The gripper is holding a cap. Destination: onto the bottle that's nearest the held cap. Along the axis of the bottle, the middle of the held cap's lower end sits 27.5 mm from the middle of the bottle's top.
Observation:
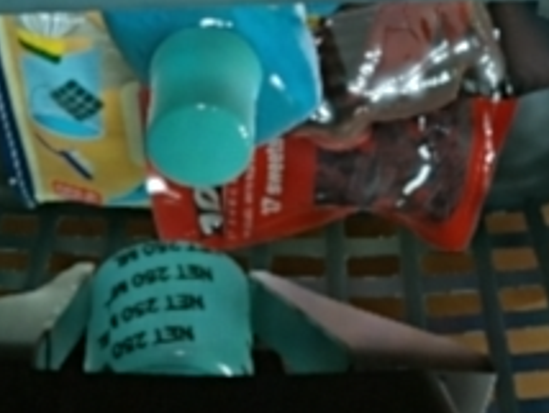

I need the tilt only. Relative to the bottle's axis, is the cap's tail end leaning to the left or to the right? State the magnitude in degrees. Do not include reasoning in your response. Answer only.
5.4 degrees right

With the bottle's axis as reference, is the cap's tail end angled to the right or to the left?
right

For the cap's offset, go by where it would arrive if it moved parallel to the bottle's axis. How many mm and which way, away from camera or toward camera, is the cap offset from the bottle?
16.6 mm away from the camera.

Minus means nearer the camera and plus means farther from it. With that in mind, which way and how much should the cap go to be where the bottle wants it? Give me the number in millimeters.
-16.6 mm

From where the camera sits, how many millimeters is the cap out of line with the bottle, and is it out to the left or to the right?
2.7 mm, to the left

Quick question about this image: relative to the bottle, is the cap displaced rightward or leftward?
It's displaced leftward.
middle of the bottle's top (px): [198, 149]
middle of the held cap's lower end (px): [169, 290]
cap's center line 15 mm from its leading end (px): [169, 347]
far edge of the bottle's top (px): [194, 189]
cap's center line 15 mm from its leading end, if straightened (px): [161, 347]
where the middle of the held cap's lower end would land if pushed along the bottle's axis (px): [181, 201]
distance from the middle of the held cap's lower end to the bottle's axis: 16.8 mm
